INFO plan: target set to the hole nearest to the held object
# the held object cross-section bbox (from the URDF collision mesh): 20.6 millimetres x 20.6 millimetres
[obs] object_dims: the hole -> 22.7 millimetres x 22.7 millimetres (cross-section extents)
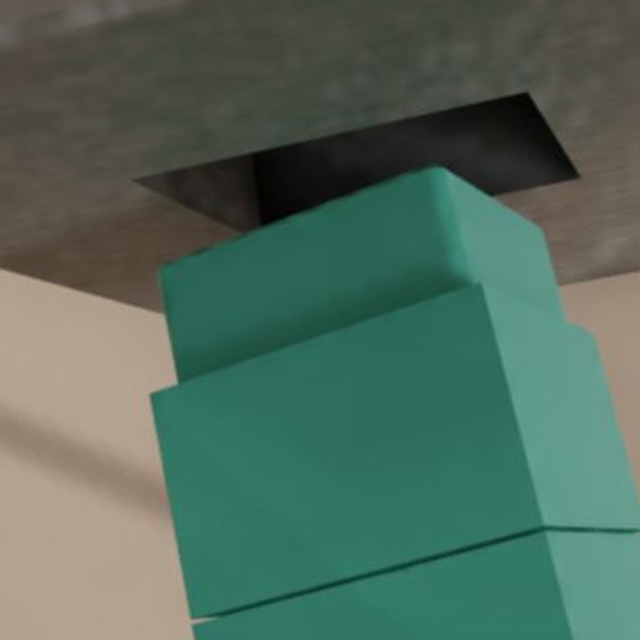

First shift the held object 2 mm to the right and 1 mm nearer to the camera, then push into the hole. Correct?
No. Tilt the held object's rear end 4° to the left and 6° further from the camera, pivoting on its leading end. Twist it 9° clockwise, as seen from its rear end. Then make that move, and guide it straight in.
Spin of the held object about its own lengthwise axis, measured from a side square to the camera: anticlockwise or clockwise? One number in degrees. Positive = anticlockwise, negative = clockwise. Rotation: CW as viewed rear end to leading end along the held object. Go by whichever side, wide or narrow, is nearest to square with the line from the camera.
22
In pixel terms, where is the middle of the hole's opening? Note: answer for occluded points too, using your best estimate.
x=375, y=178
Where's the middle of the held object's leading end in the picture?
x=357, y=245
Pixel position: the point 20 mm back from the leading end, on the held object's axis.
x=432, y=567
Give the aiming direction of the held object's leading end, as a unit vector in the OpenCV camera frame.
[-0.21, -0.94, 0.28]
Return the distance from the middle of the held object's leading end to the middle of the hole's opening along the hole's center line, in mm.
4 mm
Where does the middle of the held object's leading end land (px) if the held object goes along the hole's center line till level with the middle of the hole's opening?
x=348, y=186
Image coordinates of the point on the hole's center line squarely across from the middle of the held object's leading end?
x=384, y=237
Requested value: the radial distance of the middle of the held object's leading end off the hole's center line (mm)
2 mm
